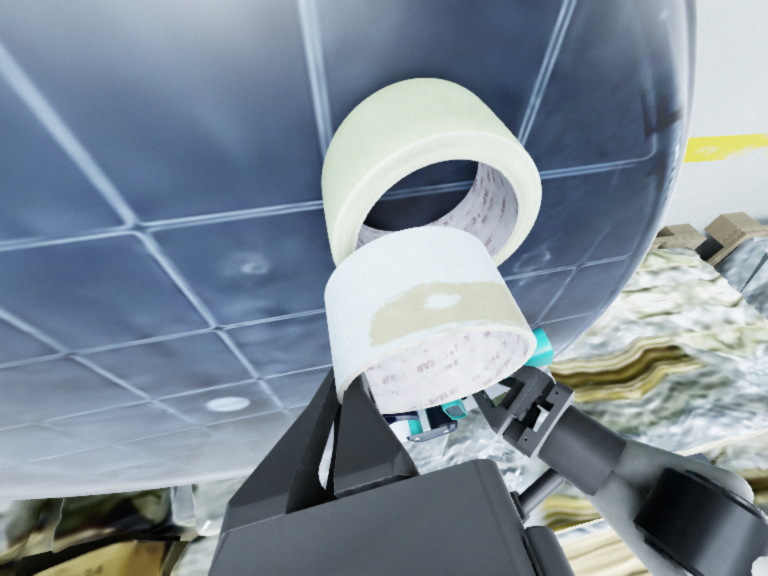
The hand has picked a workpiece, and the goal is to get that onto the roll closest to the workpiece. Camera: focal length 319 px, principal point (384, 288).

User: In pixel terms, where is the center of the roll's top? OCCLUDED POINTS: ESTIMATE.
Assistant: (437, 238)
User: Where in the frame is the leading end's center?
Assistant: (408, 288)
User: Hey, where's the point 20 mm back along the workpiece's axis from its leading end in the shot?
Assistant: (419, 321)
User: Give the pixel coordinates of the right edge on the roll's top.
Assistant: (544, 197)
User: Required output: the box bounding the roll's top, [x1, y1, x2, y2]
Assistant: [332, 132, 542, 301]
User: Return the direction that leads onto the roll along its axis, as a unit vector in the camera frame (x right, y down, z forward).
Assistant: [-0.21, -0.78, 0.59]
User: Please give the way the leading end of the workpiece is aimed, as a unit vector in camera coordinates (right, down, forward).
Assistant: [-0.21, -0.79, 0.58]
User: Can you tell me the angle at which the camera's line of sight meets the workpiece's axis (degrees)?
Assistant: 56
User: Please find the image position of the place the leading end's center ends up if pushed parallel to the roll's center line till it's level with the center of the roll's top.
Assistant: (405, 281)
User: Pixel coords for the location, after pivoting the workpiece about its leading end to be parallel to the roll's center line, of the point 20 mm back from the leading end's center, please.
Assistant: (418, 321)
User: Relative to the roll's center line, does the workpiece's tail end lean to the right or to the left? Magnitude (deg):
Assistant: 0 degrees
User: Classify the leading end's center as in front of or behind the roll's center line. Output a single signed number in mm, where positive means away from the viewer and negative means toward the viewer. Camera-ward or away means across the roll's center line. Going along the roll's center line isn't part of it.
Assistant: 22.1
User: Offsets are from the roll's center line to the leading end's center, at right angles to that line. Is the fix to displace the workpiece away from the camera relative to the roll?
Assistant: No
